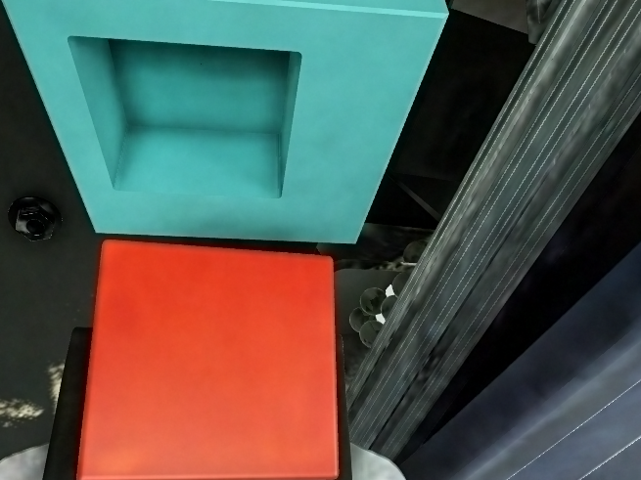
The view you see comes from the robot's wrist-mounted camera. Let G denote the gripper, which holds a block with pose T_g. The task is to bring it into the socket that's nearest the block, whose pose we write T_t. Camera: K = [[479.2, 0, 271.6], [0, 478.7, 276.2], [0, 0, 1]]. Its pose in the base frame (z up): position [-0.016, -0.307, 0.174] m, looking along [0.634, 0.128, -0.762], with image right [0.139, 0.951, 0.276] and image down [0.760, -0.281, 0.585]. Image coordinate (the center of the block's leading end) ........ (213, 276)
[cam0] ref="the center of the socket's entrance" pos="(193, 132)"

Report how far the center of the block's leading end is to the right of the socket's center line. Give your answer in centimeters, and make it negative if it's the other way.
0.80

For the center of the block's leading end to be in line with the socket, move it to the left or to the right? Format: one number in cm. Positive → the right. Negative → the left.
-0.80

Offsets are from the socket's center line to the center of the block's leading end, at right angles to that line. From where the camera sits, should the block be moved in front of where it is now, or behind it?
in front

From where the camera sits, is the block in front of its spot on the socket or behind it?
behind

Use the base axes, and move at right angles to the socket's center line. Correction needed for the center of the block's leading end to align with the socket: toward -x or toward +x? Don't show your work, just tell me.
-x

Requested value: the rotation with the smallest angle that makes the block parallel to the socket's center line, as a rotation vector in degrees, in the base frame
[-3, -14, -4]

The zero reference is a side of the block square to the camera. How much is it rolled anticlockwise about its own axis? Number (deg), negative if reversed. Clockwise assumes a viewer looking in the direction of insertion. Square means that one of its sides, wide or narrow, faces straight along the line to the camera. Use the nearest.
-4

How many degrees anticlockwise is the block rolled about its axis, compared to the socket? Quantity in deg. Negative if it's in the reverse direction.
-7

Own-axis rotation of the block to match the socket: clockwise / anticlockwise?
anticlockwise

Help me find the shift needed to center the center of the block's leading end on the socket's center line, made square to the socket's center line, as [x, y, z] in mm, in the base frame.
[-17.4, -4.1, 5.1]

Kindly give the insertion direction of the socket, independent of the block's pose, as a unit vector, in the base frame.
[-0.33, 0.30, -0.89]

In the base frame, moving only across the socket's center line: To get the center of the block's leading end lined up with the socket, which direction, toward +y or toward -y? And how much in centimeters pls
-y, 0.41 cm

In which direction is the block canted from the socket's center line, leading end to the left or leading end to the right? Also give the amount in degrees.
left, 2°

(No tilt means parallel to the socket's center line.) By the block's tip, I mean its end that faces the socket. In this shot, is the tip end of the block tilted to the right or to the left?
It's tilted to the left.

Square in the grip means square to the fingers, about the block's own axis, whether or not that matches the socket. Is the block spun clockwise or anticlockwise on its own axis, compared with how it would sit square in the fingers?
clockwise

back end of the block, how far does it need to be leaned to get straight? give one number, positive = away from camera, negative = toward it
-15°

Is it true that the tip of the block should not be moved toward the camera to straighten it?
Yes
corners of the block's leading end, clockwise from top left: (101, 237), (334, 254), (284, 301), (123, 292)
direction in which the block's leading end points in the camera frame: [0.01, -0.96, 0.27]
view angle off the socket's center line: 43°
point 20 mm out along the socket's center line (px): (186, 195)
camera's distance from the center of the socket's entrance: 12.5 cm
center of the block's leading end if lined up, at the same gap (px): (181, 234)
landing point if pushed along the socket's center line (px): (220, 181)
